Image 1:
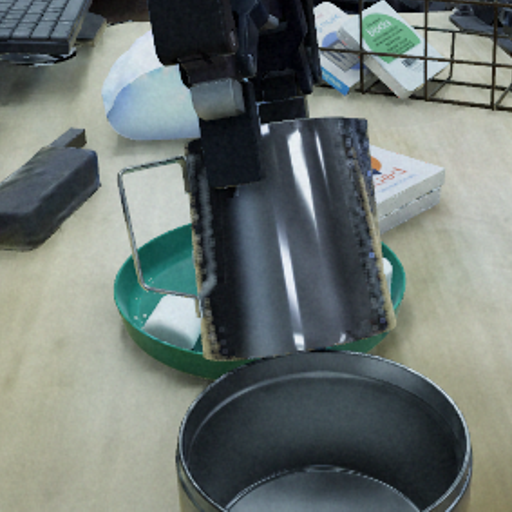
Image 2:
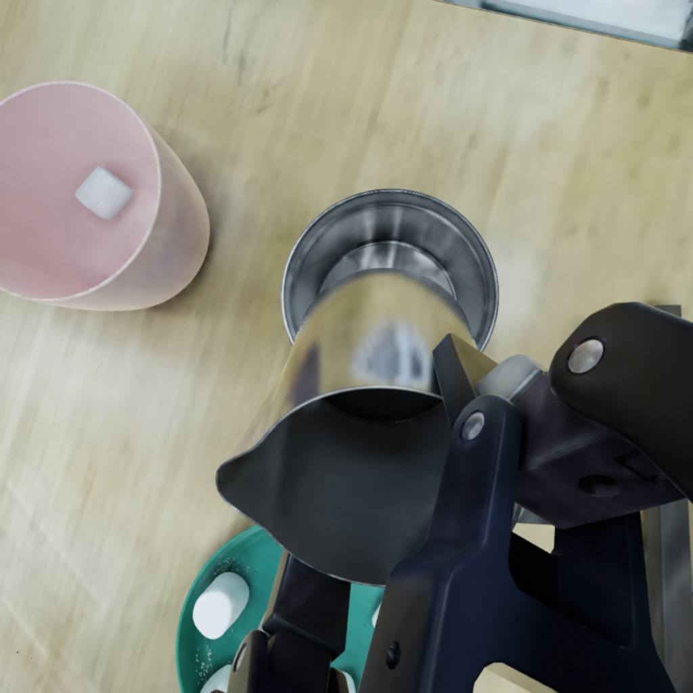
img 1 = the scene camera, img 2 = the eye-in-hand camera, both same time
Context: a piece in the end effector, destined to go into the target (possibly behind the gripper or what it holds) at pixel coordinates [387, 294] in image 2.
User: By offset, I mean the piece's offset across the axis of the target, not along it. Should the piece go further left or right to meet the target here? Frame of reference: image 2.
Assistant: right
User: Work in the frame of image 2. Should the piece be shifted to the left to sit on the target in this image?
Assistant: No
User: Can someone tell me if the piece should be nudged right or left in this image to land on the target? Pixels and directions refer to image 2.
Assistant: It should be nudged right.
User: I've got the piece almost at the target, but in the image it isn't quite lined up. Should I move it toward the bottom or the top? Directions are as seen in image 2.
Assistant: top
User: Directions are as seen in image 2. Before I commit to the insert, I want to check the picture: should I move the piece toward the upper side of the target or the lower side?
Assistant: Move it toward the upper side in the picture.
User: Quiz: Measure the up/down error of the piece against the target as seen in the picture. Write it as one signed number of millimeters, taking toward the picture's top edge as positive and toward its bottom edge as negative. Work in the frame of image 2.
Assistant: -31.0 mm
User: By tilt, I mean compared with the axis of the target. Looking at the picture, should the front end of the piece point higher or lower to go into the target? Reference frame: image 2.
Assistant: lower
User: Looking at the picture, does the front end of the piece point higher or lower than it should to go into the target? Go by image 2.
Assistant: higher
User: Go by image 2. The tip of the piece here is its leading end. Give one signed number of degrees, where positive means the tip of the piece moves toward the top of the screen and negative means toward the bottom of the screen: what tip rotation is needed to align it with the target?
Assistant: -28
